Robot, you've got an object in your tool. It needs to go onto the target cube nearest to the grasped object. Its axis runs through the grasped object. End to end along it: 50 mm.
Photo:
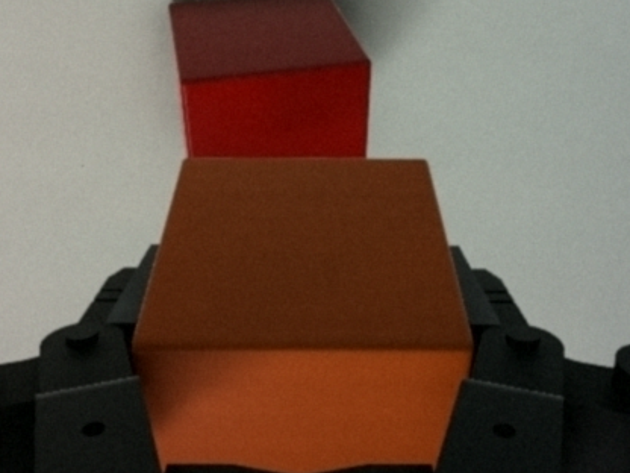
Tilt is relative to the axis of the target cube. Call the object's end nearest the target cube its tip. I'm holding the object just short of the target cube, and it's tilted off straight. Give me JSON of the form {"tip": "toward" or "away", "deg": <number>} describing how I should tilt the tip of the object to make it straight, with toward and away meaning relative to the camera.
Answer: {"tip": "toward", "deg": 5}

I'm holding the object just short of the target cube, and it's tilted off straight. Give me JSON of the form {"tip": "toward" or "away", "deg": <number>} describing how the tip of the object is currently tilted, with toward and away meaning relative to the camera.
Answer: {"tip": "away", "deg": 5}

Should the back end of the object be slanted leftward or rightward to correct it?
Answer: It should be slanted rightward.

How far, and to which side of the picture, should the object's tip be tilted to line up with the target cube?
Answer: 12° to the left

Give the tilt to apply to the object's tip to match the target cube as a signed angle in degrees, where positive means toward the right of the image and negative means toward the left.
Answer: -12°

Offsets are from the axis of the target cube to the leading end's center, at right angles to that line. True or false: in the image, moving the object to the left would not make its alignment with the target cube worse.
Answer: False

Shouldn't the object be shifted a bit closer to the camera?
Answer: No
